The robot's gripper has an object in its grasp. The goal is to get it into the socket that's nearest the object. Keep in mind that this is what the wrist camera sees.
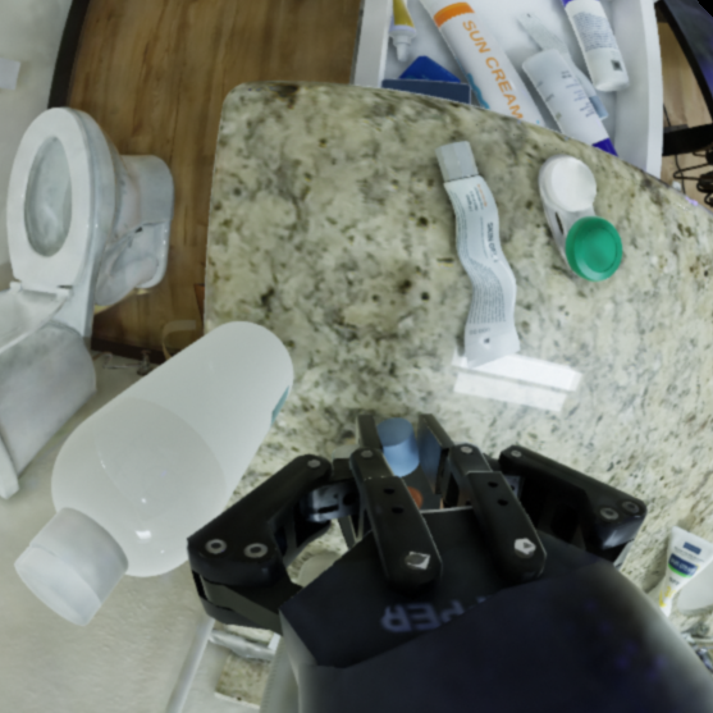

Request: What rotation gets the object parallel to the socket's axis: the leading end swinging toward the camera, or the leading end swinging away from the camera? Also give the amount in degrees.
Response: Toward, 9°
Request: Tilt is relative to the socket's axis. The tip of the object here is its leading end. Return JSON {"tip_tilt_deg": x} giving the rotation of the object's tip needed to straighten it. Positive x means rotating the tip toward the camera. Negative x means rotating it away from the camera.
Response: {"tip_tilt_deg": 9}
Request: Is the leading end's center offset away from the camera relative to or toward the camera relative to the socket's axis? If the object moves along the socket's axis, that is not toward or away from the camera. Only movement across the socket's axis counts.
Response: Away
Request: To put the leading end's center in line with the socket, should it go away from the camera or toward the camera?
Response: Toward
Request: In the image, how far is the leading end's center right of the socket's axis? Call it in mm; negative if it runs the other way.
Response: 4.5
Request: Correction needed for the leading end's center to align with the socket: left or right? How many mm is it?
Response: Left, 4.5 mm
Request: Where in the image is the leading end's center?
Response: [399, 461]
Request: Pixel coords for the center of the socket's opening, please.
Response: [398, 502]
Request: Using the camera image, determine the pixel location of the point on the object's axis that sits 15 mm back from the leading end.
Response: [393, 439]
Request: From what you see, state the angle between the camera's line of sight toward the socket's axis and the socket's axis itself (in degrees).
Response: 48°
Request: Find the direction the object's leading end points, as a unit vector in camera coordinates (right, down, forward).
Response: [0.32, 0.83, 0.46]
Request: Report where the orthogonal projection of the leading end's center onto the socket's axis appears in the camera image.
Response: [392, 476]
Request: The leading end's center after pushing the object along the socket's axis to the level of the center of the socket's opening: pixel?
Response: [404, 487]
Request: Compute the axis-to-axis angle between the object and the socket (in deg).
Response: 9°
